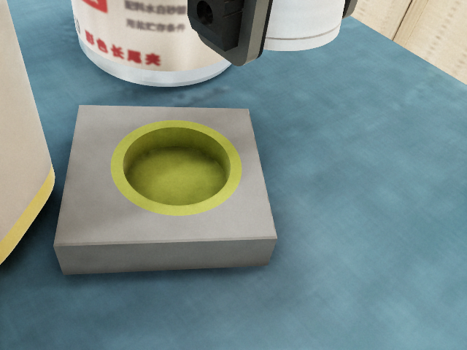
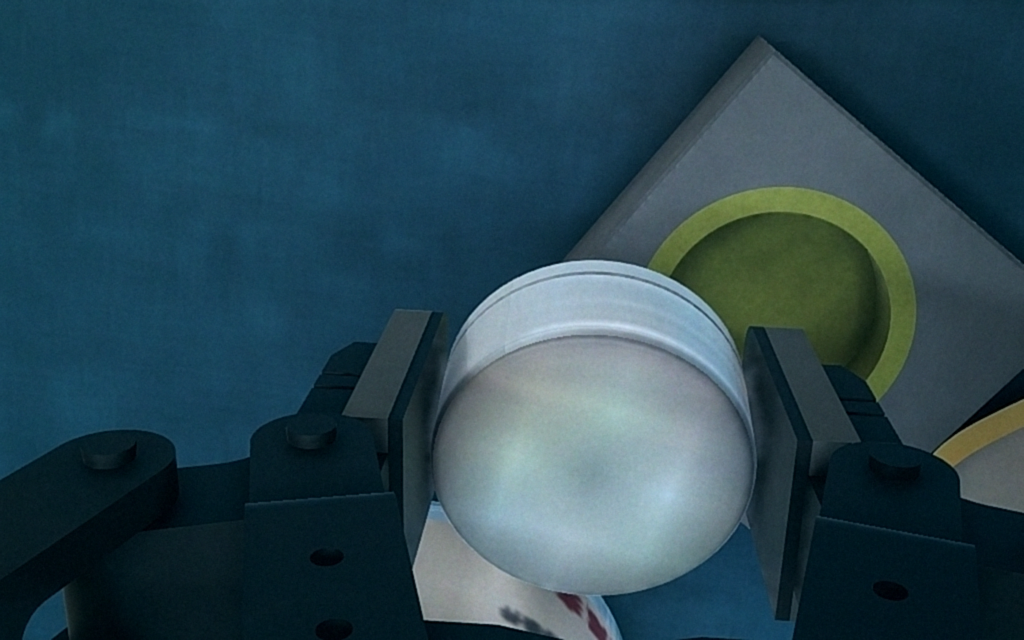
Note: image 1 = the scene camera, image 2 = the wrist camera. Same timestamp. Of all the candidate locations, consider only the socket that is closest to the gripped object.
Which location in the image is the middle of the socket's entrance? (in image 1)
(177, 163)
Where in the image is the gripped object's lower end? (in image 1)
(276, 23)
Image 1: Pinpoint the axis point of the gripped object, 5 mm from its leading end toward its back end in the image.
(278, 7)
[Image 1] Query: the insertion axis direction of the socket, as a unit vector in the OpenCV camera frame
[-0.13, 0.66, 0.74]
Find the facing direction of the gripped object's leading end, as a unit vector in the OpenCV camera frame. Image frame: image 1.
[-0.03, 0.74, 0.68]
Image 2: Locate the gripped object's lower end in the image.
(593, 393)
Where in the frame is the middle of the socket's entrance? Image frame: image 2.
(773, 322)
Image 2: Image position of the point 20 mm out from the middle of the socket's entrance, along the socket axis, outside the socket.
(790, 365)
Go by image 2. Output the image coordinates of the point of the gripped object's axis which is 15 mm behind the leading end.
(591, 457)
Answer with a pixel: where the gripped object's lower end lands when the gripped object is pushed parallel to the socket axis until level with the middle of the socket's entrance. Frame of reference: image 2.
(595, 270)
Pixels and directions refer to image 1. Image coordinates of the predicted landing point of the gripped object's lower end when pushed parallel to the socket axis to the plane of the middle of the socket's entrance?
(250, 140)
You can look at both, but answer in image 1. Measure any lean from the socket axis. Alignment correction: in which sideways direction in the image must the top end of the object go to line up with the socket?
Right
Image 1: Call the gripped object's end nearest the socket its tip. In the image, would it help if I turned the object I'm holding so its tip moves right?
No
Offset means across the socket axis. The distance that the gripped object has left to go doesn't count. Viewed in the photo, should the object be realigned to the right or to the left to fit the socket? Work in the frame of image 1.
Left
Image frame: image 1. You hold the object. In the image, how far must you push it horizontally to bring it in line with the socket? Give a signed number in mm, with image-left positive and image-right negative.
+28 mm
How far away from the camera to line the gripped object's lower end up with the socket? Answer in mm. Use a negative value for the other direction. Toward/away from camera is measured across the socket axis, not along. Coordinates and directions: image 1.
-19
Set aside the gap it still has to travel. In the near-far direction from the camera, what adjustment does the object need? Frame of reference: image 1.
Move it nearer the camera.
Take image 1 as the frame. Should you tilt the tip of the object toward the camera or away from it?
away
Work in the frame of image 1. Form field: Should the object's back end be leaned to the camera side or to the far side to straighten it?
The back end should be leaned 5° to the camera side.
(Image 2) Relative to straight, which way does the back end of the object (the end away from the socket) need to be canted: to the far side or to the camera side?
Camera side
